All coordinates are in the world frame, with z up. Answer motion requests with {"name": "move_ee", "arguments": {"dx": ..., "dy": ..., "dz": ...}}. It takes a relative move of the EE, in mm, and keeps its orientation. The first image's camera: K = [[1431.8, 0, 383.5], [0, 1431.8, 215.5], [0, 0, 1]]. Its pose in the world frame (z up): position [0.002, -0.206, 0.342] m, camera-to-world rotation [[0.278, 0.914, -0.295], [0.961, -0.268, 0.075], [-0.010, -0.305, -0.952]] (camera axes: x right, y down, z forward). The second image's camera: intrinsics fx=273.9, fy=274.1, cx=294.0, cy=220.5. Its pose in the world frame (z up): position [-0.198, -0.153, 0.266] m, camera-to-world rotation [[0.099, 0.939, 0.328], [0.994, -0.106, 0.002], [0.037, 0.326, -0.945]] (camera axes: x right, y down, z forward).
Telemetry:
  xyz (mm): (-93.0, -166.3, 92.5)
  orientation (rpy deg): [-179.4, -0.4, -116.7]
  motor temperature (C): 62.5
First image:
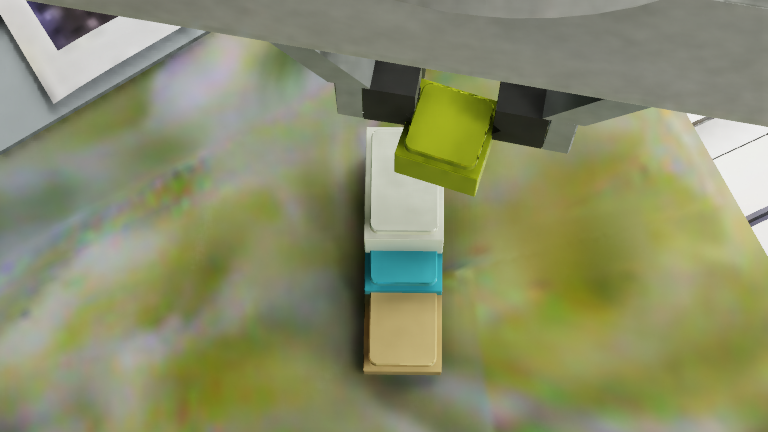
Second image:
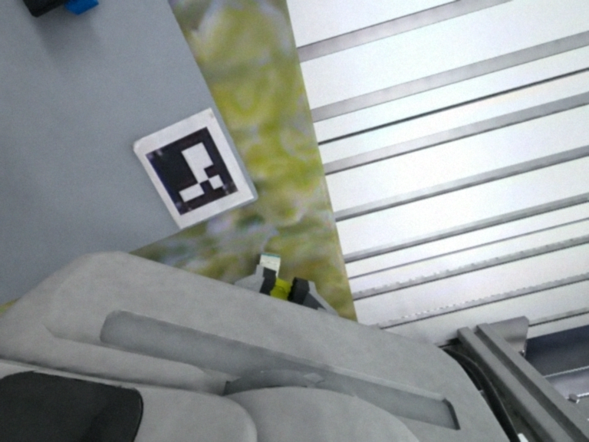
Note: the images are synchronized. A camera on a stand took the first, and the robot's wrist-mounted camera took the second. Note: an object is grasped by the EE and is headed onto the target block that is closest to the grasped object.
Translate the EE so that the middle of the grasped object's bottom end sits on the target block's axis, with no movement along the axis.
{"name": "move_ee", "arguments": {"dx": -1.5, "dy": -7.8, "dz": 0.0}}
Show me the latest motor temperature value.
62.5 C
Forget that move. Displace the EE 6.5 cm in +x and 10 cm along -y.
{"name": "move_ee", "arguments": {"dx": 65.0, "dy": -100.0, "dz": 0.0}}
